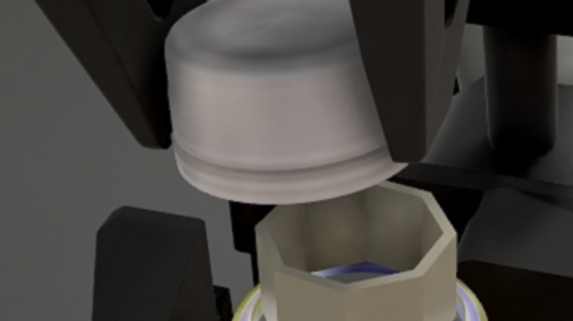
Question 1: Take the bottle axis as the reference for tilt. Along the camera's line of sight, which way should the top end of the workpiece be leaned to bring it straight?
Toward the camera
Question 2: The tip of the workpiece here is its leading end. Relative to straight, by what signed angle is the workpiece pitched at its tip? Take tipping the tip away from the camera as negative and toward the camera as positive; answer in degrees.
+6°
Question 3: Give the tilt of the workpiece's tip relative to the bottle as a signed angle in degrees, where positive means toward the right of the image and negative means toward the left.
+3°
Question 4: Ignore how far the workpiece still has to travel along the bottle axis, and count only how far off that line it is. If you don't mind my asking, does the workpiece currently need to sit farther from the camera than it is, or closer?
closer
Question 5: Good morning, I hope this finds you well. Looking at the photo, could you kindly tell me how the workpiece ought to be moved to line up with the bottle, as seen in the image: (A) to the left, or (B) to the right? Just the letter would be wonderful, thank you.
B
